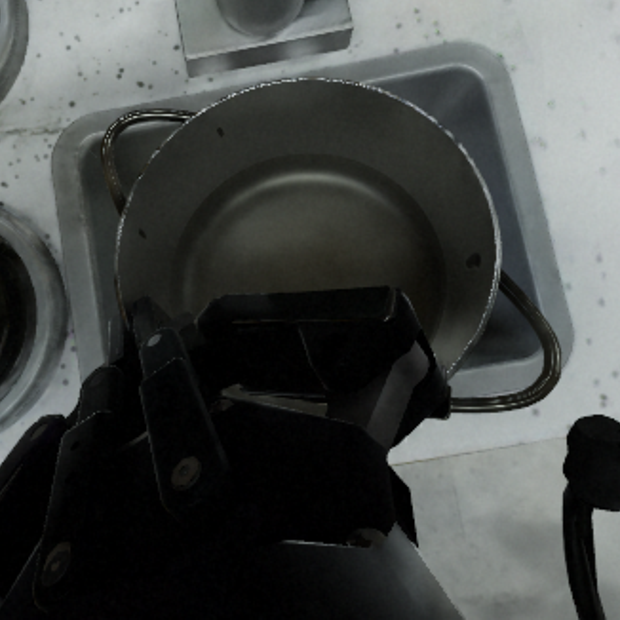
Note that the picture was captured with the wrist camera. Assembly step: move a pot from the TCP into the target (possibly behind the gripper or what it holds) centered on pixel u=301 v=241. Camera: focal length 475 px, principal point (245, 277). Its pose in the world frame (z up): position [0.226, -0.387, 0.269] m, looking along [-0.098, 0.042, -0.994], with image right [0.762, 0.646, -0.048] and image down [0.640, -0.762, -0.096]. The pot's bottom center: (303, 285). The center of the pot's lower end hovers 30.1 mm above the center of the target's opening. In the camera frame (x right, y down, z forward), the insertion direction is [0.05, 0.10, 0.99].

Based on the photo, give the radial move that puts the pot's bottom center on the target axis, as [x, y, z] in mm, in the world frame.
[-15.6, 20.6, 0.0]
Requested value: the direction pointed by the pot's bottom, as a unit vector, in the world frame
[0.20, -0.06, -0.98]
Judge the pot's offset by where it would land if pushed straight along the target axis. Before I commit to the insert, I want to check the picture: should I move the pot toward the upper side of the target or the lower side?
Move it toward the upper side in the picture.
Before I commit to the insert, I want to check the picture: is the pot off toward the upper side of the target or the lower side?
It's off toward the lower side in the picture.
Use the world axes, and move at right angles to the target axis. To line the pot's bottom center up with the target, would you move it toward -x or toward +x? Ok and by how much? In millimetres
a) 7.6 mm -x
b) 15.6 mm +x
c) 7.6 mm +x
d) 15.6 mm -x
d
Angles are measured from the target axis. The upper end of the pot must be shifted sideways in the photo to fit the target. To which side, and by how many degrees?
Right, 7°
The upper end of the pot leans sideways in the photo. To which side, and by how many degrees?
Left, 7°
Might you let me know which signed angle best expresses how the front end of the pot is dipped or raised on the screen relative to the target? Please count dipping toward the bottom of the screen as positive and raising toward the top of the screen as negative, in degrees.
+10°
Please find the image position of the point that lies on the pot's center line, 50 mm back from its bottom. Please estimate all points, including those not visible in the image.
(297, 250)
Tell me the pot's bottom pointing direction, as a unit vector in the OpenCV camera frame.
[0.16, 0.27, 0.95]
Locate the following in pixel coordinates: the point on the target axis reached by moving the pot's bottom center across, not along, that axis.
(305, 230)
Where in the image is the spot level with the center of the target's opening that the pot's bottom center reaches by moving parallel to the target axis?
(299, 289)
